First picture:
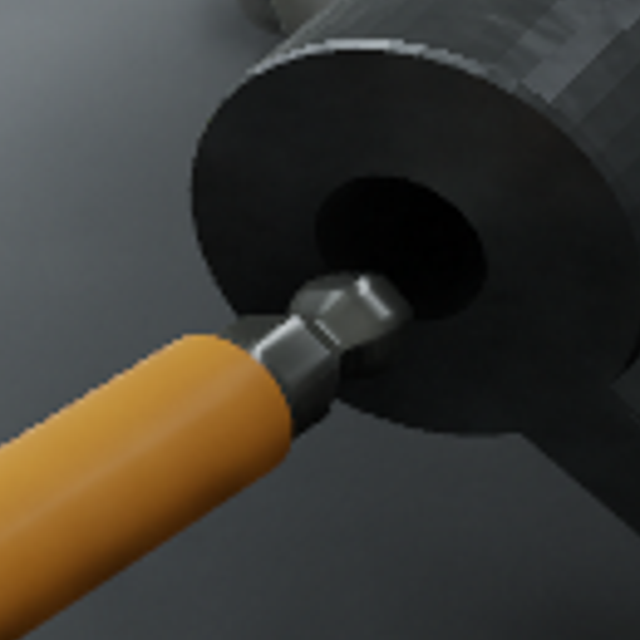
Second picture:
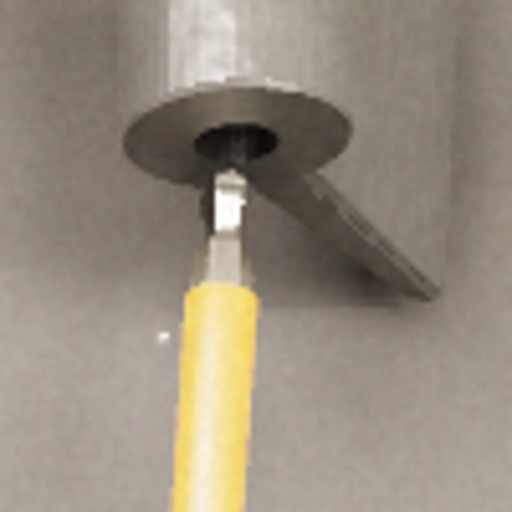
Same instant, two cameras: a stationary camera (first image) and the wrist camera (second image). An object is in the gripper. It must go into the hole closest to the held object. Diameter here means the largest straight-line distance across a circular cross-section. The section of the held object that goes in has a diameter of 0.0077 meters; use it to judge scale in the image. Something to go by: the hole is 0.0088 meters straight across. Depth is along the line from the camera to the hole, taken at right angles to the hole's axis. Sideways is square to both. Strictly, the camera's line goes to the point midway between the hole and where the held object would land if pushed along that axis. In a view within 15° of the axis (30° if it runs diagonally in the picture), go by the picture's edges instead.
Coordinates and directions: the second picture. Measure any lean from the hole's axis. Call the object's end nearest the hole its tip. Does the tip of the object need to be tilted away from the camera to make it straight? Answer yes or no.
no
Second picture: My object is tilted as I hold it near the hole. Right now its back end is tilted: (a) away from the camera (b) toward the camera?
b
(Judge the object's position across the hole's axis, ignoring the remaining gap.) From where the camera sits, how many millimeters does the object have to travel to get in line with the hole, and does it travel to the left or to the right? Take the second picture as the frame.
0.7 mm, to the right
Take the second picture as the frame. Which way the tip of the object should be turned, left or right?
It should be turned to the left.
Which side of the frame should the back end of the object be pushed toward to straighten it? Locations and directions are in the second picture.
Right
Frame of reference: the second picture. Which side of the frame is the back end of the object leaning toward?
Left
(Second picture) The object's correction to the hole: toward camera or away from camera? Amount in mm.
Toward camera, 2.0 mm.
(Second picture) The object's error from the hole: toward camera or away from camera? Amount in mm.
Away from camera, 2.0 mm.
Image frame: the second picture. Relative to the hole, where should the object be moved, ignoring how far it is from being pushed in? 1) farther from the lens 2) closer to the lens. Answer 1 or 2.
2
